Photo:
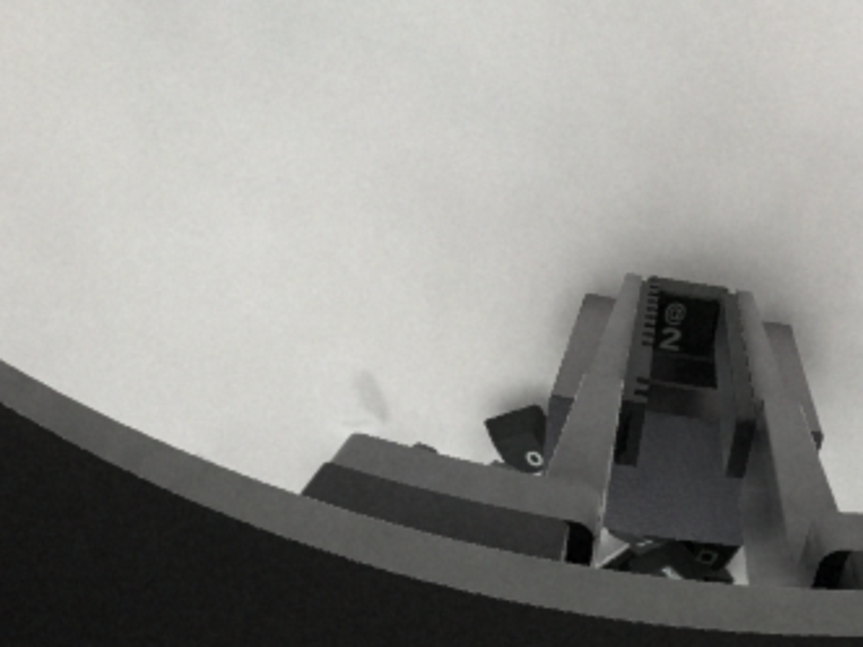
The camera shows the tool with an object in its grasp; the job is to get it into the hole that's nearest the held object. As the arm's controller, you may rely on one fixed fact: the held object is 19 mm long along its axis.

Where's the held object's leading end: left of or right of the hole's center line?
left
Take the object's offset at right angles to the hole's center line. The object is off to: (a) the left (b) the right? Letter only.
a
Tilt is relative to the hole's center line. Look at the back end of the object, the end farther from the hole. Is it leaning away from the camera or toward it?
Away
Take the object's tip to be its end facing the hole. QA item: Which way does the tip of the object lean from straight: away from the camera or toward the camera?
The tip leans 5° toward the camera.
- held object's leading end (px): (676, 359)
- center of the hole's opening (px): (691, 366)
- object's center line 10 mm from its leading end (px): (683, 319)
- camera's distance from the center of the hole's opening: 17.3 cm
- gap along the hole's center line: 1.2 mm
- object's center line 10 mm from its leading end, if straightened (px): (683, 320)
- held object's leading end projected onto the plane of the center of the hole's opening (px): (675, 364)
